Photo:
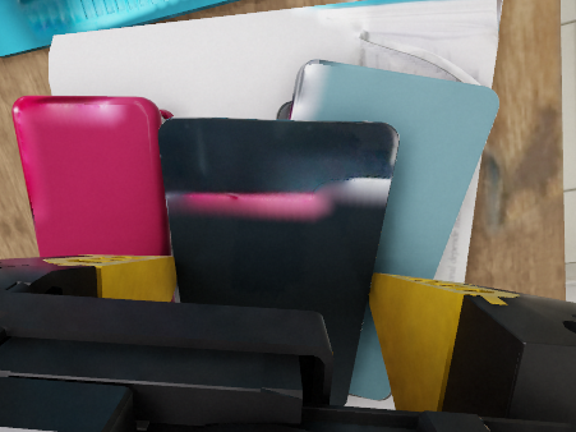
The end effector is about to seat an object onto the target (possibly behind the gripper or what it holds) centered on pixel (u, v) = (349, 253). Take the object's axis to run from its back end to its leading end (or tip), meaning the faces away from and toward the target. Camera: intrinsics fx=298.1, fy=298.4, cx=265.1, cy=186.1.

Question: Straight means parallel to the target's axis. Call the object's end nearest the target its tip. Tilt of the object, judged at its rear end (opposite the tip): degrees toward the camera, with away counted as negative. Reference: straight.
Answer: -10°
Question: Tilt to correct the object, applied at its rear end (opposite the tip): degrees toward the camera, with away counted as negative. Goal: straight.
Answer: 10°
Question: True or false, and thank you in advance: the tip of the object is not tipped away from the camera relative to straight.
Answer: True
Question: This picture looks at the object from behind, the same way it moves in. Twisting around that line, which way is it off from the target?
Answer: Counterclockwise.
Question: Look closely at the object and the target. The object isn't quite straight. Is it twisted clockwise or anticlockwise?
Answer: anticlockwise
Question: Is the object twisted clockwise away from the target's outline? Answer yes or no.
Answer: No
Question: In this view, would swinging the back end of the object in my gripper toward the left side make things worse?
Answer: No
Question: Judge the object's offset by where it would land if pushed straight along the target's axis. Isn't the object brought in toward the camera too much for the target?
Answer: No
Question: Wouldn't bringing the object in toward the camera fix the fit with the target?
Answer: Yes
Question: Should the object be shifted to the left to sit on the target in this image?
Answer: No
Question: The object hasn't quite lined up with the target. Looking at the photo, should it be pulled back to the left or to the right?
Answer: It should be pulled back to the right.
